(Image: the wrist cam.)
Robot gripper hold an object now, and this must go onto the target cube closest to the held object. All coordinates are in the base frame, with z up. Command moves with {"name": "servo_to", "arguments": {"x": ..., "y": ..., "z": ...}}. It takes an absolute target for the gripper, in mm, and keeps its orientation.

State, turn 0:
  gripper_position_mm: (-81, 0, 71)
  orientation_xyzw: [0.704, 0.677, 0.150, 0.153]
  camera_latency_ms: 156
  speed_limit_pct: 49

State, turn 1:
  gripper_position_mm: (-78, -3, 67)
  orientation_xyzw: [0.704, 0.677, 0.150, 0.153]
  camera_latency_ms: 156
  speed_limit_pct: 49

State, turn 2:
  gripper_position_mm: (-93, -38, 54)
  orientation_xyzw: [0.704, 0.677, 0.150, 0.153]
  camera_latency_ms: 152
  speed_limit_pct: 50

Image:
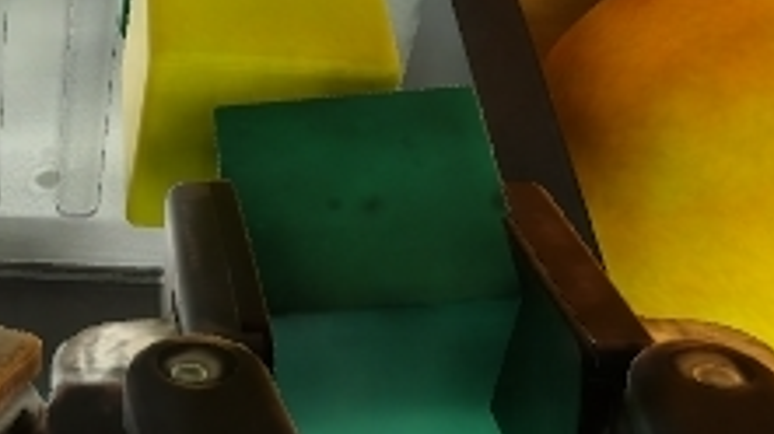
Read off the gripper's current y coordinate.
-38 mm
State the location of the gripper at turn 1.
(-78, -3, 67)
